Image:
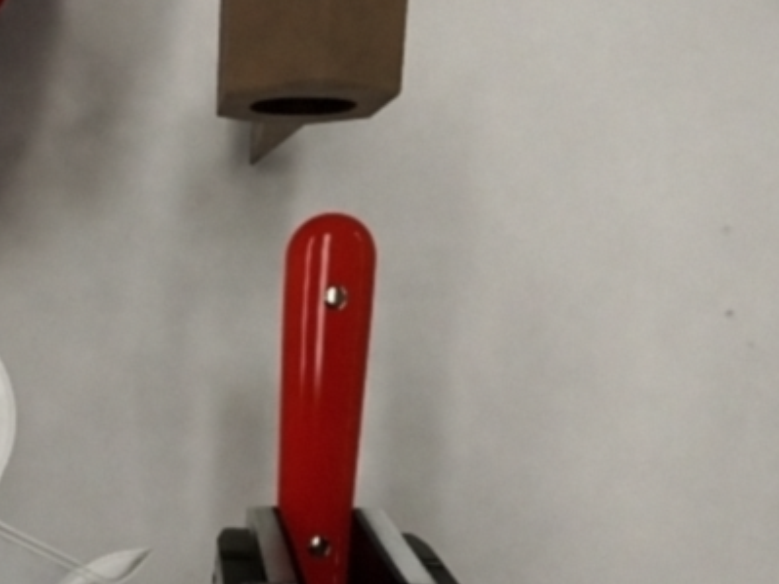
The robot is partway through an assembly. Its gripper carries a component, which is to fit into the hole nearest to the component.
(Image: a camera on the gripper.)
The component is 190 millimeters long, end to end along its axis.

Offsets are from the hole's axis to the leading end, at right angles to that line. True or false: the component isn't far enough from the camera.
True
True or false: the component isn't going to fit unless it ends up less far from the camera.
False
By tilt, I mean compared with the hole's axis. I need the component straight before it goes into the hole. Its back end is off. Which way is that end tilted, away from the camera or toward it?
Toward the camera.
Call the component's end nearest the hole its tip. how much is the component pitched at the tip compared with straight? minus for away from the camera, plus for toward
-2.6°
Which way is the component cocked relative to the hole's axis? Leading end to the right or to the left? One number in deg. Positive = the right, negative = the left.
+0.3
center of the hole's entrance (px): (302, 106)
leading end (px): (333, 213)
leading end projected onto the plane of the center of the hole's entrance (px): (340, 98)
